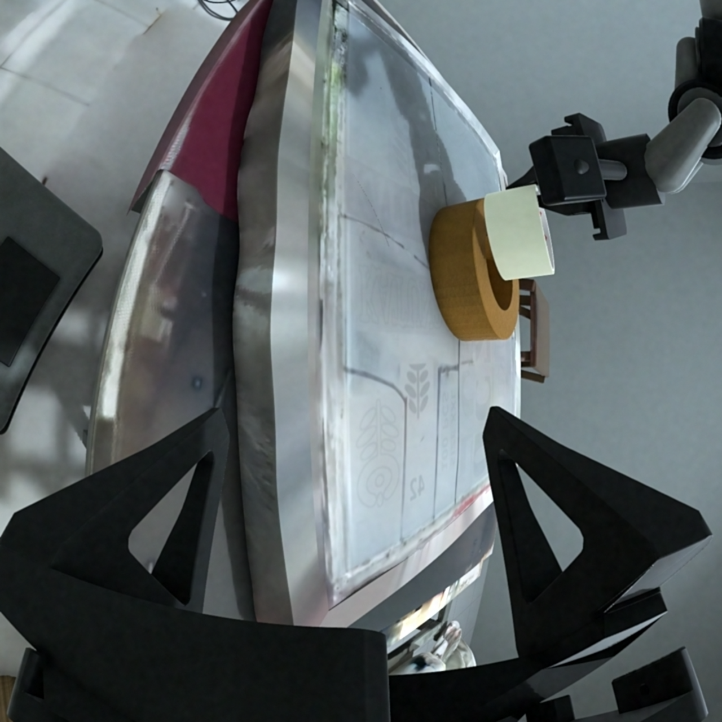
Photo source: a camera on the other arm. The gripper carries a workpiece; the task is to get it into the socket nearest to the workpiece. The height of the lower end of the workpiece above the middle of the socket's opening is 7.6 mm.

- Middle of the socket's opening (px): (500, 268)
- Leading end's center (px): (497, 236)
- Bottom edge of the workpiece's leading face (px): (506, 280)
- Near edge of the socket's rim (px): (487, 271)
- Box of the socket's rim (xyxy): [485, 226, 512, 310]
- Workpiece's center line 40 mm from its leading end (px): (537, 230)
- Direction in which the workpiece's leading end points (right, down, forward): [-0.81, 0.05, 0.58]
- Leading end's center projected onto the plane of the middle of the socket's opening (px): (490, 238)
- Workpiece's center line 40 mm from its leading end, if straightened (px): (537, 230)
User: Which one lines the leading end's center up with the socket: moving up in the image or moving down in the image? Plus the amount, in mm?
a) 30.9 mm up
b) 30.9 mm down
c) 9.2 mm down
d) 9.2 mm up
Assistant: b
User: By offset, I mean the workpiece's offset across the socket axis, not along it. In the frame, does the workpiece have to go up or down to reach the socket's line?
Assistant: It has to go down in the frame.
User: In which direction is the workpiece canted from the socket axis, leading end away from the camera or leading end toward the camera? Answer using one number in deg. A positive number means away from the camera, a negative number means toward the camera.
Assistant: -4
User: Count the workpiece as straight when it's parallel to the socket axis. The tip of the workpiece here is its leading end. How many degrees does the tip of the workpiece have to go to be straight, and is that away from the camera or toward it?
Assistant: 4°, away from the camera
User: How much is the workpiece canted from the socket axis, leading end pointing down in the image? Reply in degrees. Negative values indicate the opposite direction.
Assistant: 1
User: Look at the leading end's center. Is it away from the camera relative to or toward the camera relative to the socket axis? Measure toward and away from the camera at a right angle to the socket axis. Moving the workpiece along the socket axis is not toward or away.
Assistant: Toward
